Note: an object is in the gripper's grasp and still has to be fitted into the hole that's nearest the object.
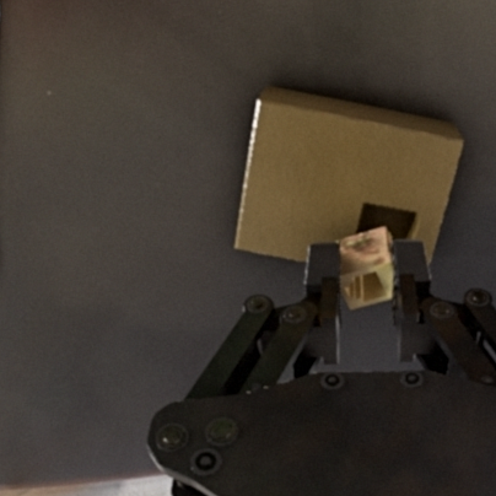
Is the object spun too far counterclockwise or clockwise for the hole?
Counterclockwise
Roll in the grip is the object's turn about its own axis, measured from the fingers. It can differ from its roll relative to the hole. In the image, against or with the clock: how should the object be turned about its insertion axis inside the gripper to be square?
with the clock
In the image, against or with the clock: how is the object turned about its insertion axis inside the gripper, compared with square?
against the clock
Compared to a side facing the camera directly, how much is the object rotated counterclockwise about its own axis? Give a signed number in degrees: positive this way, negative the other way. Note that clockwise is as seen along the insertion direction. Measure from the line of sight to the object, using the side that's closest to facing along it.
17
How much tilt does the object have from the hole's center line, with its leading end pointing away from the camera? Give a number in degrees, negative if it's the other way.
-13
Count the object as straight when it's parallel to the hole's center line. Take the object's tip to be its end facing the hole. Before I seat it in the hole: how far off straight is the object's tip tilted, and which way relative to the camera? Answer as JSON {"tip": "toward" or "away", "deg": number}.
{"tip": "toward", "deg": 13}
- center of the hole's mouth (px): (387, 229)
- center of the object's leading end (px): (367, 250)
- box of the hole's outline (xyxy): [354, 202, 420, 254]
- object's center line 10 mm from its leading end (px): (369, 272)
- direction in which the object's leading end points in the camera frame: [-0.02, -0.52, 0.85]
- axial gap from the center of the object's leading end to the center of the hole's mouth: 13.1 mm
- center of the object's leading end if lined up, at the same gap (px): (390, 248)
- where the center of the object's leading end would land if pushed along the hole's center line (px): (366, 231)
